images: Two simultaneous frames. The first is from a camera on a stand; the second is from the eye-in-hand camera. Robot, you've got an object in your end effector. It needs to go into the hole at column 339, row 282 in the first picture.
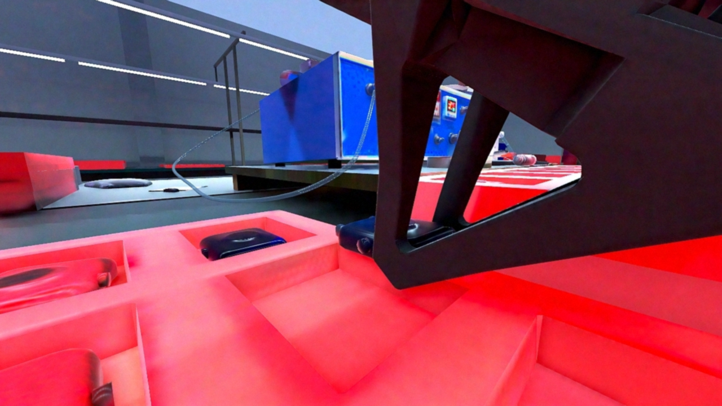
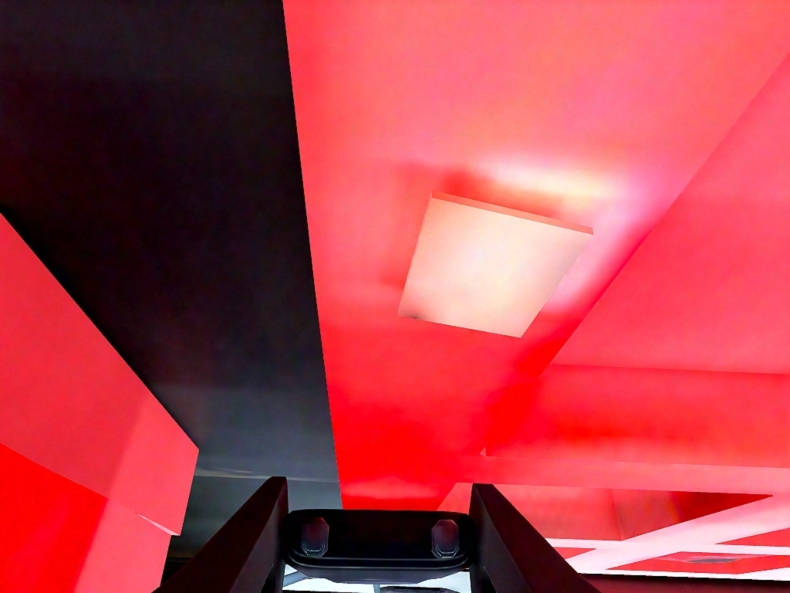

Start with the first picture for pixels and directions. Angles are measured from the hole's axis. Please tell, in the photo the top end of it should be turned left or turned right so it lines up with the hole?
right
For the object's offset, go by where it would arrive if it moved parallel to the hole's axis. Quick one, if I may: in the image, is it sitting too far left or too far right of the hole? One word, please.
right
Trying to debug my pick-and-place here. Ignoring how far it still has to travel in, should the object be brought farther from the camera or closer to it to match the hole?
Closer
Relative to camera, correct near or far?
Near
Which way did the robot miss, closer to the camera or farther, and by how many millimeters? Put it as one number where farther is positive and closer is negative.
+29.1 mm
